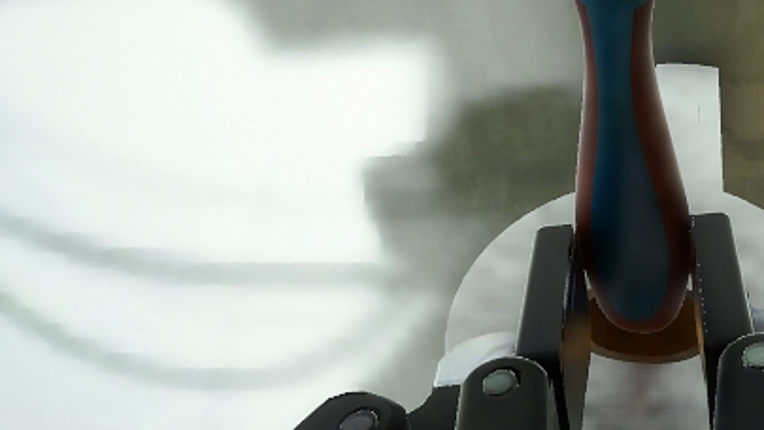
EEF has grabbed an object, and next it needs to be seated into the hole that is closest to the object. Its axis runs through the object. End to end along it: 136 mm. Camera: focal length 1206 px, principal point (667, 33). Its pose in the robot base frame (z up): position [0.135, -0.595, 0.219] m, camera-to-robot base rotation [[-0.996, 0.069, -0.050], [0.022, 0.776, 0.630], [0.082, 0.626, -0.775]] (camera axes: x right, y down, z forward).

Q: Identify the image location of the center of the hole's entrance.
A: (643, 321)
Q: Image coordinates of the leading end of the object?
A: (640, 325)
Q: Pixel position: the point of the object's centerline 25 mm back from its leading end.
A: (635, 243)
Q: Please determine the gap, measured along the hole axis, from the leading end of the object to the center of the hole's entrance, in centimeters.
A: 0.31
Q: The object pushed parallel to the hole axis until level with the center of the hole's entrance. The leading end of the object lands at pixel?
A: (641, 335)
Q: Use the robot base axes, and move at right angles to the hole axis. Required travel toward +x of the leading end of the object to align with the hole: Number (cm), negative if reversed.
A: -0.06
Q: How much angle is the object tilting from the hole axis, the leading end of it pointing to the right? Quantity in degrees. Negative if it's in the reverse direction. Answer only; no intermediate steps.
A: +0.3
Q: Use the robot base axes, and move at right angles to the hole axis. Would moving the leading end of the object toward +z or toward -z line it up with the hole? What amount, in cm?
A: 0.33 cm -z
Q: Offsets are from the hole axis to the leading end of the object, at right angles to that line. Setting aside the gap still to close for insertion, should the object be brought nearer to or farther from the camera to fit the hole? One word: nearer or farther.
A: farther
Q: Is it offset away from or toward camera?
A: Toward
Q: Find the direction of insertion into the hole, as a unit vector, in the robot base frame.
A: [0.00, 1.00, 0.00]
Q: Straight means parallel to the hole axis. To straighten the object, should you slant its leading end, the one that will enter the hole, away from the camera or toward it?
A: toward
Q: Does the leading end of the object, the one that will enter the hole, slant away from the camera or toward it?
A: away
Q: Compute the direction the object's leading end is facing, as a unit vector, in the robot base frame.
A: [-0.01, 1.00, -0.08]
